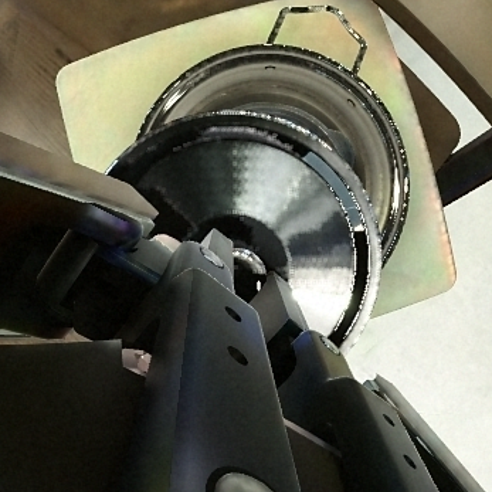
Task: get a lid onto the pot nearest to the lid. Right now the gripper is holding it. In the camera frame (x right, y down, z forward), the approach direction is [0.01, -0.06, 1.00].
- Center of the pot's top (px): [273, 183]
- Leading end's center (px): [232, 270]
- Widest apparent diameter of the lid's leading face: 266 px
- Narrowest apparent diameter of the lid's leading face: 257 px
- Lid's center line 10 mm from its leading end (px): [234, 278]
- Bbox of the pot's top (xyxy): [128, 43, 410, 326]
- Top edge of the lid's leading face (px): [232, 131]
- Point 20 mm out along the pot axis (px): [279, 180]
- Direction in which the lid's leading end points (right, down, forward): [-0.09, -0.12, 0.99]
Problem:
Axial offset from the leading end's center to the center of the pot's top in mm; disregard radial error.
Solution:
Can't tell exactly when looking along the axis: roughly 10 to 25 mm. A side view would settle it.
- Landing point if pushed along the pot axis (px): [232, 264]
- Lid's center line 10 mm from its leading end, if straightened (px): [231, 276]
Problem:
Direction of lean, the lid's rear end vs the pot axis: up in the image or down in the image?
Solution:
Down
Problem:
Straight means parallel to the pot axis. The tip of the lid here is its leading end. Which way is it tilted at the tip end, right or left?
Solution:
left
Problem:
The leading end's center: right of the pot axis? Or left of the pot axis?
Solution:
Left
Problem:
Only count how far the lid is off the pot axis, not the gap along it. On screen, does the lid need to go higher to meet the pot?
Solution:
Yes
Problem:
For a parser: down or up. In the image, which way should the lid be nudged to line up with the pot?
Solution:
up
